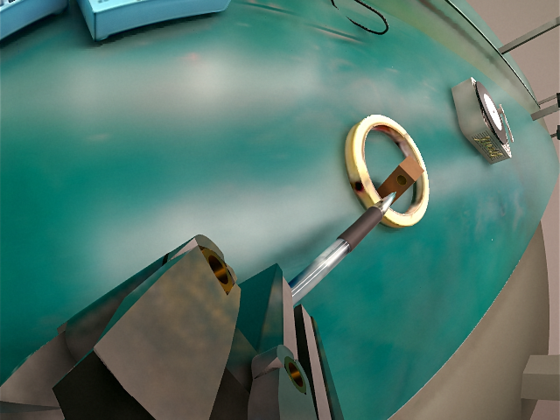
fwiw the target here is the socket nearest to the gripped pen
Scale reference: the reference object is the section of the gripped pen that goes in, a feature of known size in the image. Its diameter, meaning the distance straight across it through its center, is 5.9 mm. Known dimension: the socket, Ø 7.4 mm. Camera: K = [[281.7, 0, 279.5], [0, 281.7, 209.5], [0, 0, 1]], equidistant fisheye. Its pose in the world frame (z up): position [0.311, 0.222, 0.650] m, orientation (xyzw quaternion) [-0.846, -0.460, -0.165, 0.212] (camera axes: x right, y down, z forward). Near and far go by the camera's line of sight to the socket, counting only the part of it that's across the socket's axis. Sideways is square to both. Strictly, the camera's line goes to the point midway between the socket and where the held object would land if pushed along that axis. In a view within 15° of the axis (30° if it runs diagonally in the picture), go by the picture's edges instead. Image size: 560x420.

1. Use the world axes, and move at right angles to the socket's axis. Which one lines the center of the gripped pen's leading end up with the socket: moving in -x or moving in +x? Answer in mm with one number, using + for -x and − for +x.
0
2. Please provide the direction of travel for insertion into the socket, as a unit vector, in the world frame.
[0.00, 1.00, 0.00]
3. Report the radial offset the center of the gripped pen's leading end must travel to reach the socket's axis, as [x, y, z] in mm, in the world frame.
[0.5, 0.0, -8.8]
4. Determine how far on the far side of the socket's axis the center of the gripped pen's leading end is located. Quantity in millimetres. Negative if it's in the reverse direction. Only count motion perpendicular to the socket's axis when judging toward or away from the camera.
-8
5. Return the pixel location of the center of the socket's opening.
[401, 180]
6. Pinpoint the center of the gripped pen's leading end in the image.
[396, 192]
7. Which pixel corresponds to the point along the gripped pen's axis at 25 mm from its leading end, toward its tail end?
[376, 212]
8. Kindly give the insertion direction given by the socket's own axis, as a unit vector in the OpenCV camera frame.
[0.71, -0.49, 0.51]
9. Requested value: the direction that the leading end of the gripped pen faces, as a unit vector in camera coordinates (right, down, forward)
[0.70, -0.48, 0.53]
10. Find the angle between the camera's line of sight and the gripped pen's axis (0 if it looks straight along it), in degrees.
38
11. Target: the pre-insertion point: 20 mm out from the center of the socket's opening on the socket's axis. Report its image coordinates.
[388, 193]
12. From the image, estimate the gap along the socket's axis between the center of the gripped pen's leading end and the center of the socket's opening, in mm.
24
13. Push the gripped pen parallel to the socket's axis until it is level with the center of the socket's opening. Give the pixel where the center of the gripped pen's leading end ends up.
[411, 175]
